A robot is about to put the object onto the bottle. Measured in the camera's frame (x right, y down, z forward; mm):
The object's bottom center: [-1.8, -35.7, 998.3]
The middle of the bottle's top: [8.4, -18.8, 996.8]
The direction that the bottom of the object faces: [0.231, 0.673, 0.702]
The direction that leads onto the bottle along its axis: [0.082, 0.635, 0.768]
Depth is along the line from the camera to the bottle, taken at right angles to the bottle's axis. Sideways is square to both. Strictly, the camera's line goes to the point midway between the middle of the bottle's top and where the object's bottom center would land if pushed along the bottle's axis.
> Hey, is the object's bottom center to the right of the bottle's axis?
No
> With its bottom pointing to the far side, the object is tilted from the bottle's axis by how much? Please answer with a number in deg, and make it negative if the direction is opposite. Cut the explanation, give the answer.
-5
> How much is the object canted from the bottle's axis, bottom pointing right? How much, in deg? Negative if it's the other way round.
8
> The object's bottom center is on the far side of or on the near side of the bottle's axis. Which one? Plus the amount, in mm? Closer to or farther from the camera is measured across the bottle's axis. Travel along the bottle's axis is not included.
Far side, 15 mm
